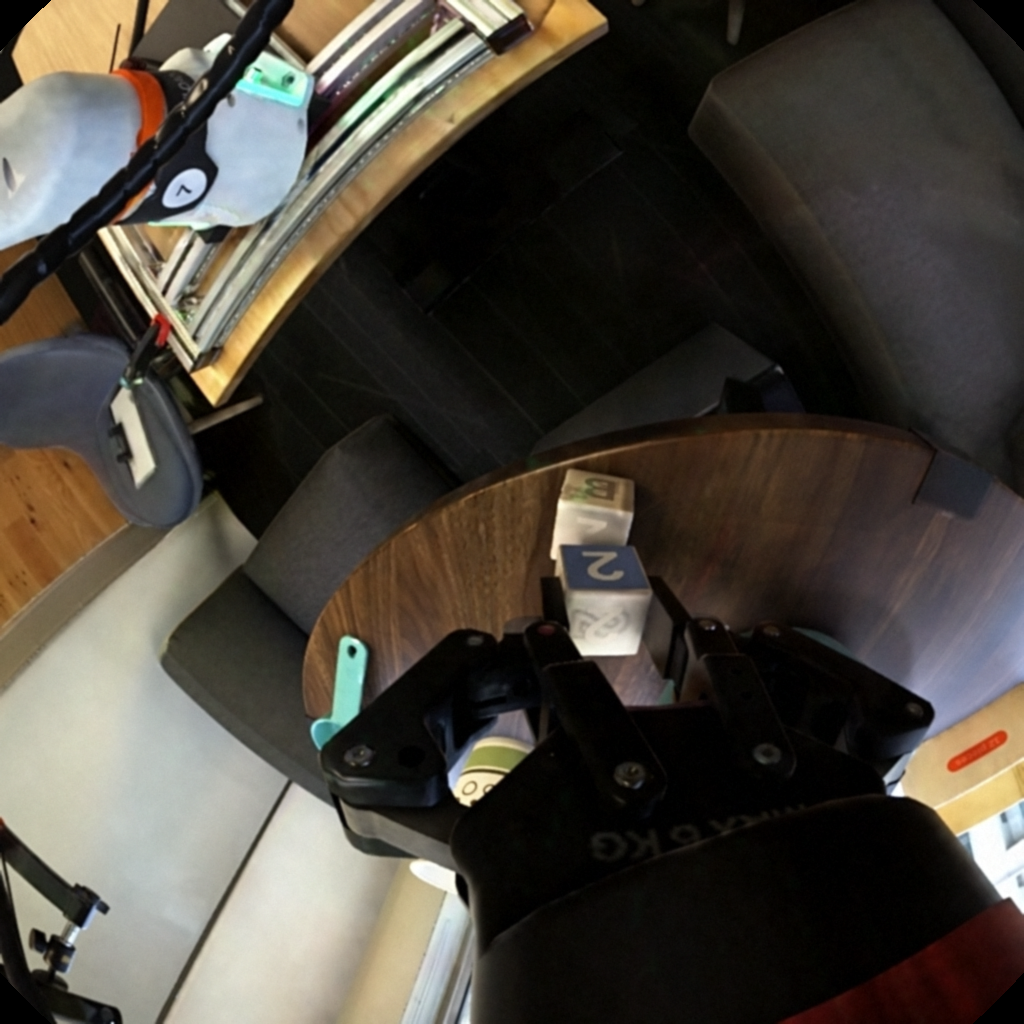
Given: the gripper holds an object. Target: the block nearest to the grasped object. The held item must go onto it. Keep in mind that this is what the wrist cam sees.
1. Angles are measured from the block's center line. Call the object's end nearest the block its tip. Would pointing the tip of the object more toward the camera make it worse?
No
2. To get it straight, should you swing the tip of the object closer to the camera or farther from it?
closer
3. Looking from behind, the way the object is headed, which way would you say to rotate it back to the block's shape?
Clockwise.
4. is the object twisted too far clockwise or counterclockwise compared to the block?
counterclockwise
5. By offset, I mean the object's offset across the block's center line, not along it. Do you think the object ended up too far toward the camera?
No
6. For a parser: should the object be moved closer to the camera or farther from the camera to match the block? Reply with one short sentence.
It should be moved closer to the camera.
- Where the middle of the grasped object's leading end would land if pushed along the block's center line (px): (594, 556)
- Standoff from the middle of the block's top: 0.013 m
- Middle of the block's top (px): (590, 537)
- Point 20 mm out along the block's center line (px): (585, 566)
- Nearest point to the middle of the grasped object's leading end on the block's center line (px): (587, 556)
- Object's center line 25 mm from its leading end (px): (602, 617)
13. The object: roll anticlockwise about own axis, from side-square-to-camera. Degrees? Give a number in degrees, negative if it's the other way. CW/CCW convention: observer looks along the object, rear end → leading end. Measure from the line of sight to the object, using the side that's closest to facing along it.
-19
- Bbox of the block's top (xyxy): [549, 498, 633, 572]
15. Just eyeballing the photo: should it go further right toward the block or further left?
It should go further left.
